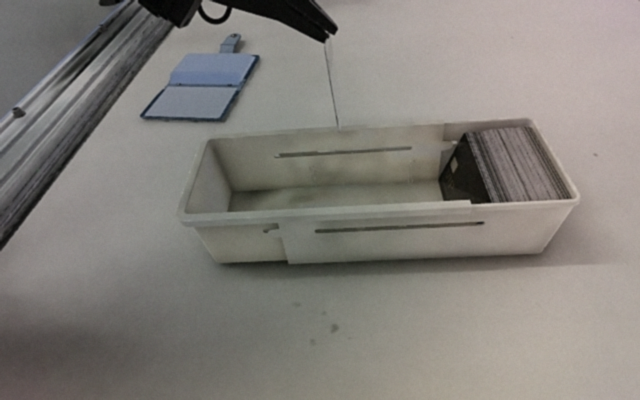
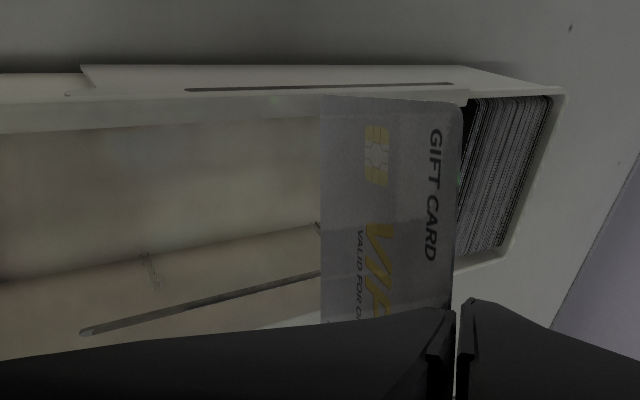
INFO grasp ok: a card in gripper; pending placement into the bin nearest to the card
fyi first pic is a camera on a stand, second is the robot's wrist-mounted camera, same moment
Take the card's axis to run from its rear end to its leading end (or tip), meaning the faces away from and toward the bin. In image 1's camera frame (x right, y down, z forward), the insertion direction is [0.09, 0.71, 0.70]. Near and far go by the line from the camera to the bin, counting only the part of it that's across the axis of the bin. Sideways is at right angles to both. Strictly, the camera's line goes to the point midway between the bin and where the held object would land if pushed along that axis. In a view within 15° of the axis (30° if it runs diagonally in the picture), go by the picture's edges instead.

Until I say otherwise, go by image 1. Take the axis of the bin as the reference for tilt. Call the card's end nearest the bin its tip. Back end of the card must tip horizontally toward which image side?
Right
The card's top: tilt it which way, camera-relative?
Toward the camera.
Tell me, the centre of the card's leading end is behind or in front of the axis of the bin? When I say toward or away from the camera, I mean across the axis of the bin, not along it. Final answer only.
behind
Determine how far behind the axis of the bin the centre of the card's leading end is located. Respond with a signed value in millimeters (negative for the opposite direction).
+16
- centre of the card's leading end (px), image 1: [340, 113]
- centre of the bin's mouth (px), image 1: [370, 164]
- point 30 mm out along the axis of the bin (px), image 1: [370, 131]
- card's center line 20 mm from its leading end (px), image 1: [335, 86]
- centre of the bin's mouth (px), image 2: [313, 224]
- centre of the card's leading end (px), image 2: [321, 248]
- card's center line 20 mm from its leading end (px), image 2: [356, 272]
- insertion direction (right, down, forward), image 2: [-0.51, -0.46, 0.73]
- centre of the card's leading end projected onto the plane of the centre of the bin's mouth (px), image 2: [268, 192]
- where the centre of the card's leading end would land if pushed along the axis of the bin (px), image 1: [342, 152]
